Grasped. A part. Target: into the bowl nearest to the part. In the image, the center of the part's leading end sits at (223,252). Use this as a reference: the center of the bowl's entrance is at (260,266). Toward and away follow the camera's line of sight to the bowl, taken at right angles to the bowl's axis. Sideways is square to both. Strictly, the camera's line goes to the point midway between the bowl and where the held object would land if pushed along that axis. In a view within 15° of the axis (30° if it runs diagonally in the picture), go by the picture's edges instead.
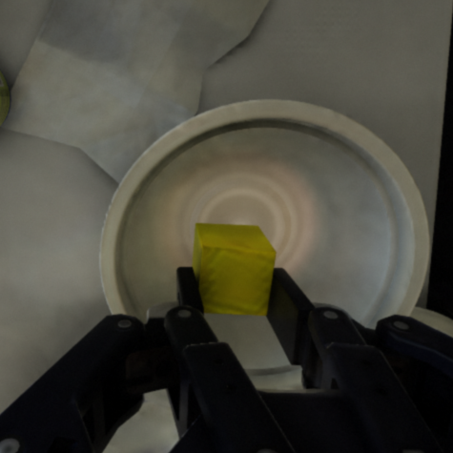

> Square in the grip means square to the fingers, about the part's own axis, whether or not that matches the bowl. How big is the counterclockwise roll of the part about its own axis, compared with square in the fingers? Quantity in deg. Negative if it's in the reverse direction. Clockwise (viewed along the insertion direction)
-2
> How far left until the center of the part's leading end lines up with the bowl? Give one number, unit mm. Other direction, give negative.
-13.3
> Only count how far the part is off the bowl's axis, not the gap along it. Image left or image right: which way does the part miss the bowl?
Image left
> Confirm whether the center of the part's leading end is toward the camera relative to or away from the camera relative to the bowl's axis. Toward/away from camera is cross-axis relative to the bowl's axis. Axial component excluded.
toward
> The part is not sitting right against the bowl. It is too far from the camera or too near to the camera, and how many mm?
Too near to the camera, by 14.5 mm.
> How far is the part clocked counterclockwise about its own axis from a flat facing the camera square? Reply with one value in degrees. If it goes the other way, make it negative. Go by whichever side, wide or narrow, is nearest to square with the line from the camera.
-24
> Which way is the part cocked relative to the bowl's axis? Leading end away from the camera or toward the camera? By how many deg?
toward, 2°
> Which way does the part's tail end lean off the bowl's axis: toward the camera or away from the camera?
away
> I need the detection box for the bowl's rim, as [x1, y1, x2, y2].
[117, 119, 410, 386]
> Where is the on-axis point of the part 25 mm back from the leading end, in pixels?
(233,278)
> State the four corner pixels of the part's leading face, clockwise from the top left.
(195,222), (258,225), (251,281), (190,279)
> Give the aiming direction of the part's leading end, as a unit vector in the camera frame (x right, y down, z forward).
[0.01, -0.30, 0.95]
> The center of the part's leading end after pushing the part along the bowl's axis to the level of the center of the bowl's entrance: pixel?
(223,250)
